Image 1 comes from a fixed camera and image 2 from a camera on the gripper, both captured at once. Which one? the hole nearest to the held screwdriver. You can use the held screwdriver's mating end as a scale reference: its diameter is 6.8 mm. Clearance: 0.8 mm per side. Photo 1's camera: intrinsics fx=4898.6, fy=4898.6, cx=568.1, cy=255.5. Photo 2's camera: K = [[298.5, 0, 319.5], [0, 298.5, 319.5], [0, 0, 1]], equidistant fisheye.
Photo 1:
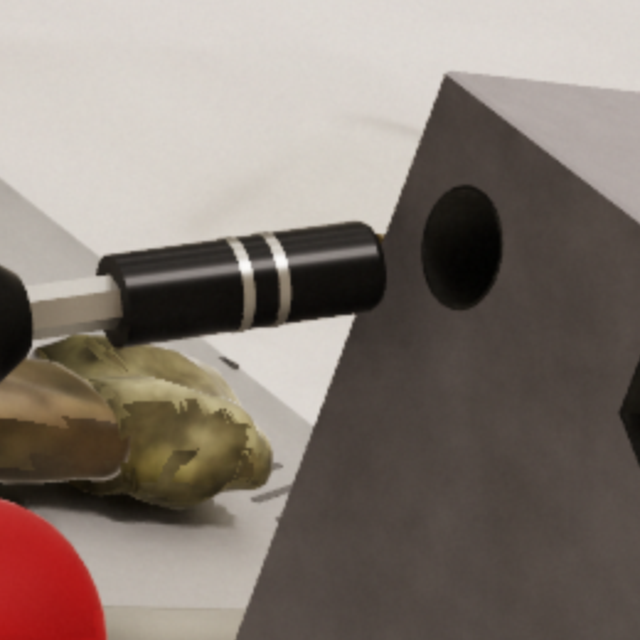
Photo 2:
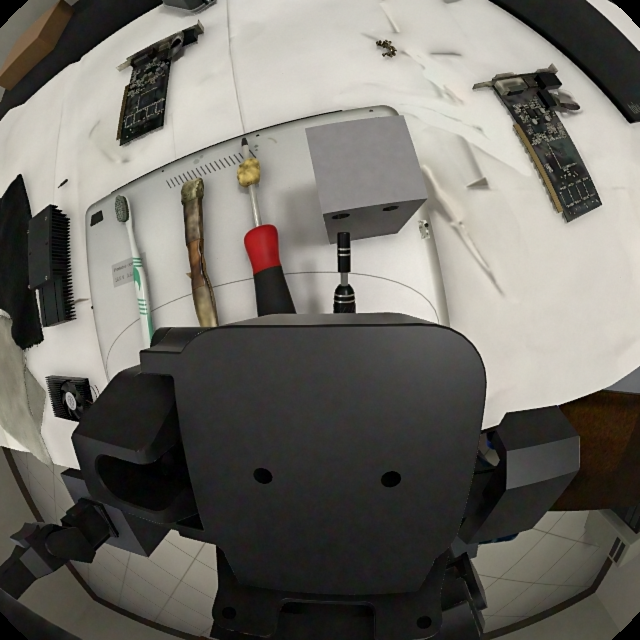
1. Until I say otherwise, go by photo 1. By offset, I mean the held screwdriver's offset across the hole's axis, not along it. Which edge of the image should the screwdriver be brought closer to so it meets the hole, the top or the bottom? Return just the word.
top
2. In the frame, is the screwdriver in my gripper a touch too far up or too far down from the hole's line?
down
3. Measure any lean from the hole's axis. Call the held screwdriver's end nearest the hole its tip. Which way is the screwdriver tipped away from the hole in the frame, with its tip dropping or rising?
rising
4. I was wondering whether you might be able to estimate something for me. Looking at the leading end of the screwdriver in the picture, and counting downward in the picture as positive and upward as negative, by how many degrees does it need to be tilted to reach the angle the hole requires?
+12°
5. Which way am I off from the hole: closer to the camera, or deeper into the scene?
Deeper into the scene.
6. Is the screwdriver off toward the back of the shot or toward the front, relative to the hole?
Toward the back
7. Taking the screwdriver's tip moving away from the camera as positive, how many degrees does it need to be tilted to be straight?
16°
